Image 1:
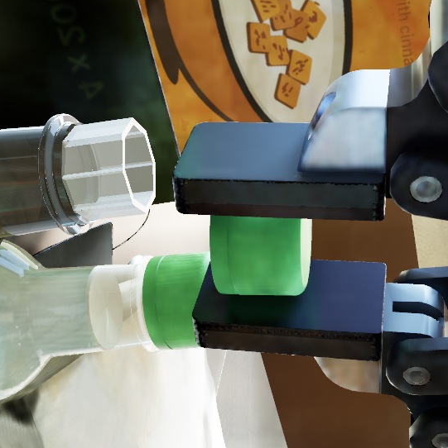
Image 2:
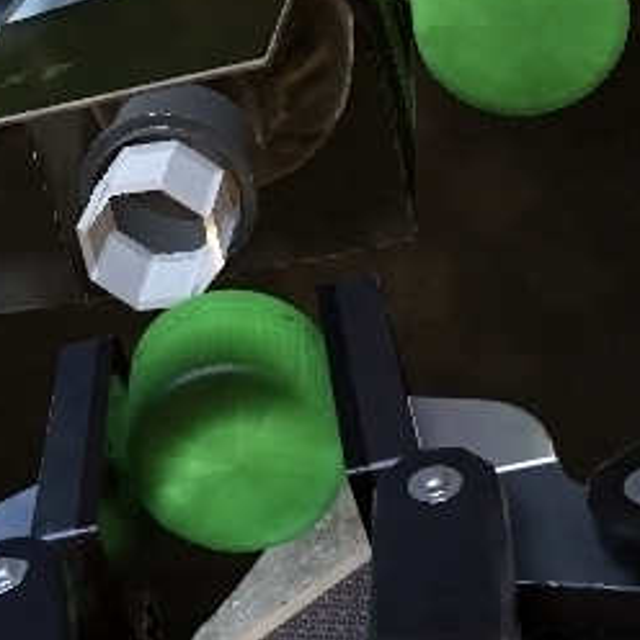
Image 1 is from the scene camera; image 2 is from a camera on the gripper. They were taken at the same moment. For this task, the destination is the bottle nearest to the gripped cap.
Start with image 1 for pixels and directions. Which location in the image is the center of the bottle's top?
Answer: (139, 165)

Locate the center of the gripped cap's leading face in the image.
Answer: (222, 230)

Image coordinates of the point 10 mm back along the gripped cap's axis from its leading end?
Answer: (271, 231)

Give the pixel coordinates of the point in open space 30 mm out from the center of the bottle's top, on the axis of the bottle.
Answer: (277, 147)

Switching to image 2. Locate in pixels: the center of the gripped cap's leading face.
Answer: (233, 380)

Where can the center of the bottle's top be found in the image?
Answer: (149, 246)

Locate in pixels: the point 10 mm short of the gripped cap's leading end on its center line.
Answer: (235, 428)

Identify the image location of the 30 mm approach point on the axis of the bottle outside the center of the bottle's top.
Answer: (103, 369)

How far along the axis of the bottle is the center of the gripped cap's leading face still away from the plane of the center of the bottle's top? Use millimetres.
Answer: 17.5 mm

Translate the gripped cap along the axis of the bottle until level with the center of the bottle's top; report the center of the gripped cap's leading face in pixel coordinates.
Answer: (249, 307)

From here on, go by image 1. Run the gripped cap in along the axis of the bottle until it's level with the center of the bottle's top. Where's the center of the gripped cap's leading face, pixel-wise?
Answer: (141, 239)

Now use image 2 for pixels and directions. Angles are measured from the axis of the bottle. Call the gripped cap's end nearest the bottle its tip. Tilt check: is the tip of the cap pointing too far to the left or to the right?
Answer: left

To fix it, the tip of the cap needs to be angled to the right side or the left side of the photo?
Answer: It needs to be angled to the right side.

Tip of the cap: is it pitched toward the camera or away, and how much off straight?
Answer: Away, 3°

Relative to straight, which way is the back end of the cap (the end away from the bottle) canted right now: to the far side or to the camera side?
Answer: Camera side

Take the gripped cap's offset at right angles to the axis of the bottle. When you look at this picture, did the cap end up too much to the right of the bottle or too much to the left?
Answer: right

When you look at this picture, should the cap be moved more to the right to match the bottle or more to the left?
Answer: left

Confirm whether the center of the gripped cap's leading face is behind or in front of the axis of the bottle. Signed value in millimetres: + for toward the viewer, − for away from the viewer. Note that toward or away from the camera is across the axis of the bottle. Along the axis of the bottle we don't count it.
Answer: -4.5

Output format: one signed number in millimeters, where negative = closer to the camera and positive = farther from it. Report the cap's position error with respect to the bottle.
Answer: 4.5

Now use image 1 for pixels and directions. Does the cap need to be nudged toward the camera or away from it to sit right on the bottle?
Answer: Away from it

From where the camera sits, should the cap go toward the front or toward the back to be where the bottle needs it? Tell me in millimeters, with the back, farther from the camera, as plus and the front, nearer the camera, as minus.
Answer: +4.3 mm
